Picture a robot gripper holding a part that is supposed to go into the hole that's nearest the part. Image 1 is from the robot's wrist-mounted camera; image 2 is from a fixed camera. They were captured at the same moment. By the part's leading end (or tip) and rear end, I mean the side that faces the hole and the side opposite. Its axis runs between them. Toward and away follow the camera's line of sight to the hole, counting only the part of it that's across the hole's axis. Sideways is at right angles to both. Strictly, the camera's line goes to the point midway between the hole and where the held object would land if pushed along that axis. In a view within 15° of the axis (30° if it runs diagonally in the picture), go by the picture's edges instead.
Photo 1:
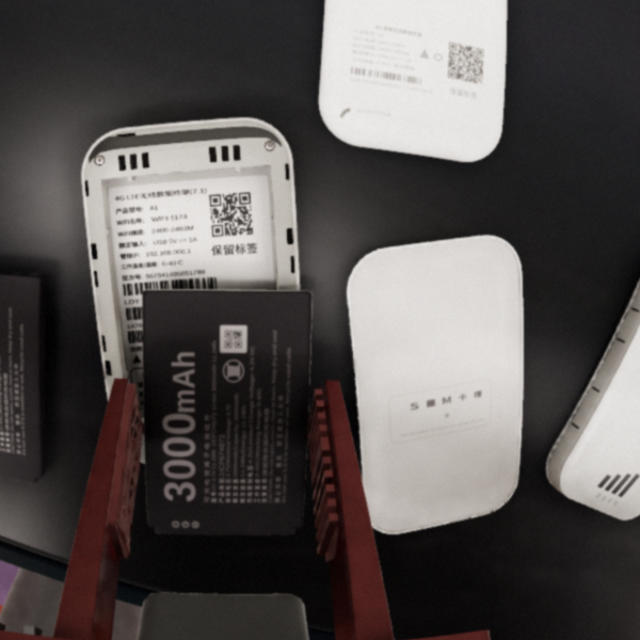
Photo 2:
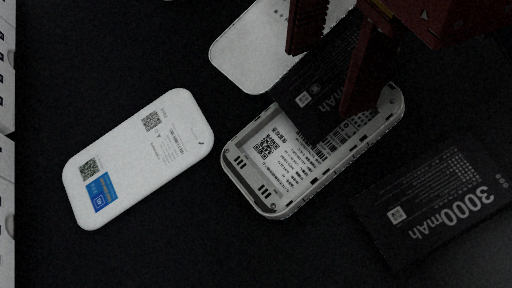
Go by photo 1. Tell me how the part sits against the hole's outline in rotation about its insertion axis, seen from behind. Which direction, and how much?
Clockwise, 5 degrees
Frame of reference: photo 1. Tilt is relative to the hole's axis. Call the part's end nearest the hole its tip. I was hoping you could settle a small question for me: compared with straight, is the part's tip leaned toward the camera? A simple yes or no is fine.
No
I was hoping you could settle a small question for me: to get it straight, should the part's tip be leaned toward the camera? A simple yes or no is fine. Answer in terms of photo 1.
Yes
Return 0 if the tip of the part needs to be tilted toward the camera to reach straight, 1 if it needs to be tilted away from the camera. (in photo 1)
0
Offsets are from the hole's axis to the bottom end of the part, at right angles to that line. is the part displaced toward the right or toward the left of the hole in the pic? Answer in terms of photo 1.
toward the right
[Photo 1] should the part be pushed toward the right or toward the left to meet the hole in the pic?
toward the left
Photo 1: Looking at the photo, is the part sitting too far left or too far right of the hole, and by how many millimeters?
Too far right, 12 mm
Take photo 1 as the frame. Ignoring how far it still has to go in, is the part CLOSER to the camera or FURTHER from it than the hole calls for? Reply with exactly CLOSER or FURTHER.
FURTHER
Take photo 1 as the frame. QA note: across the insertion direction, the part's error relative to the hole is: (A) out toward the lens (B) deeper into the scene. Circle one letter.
B
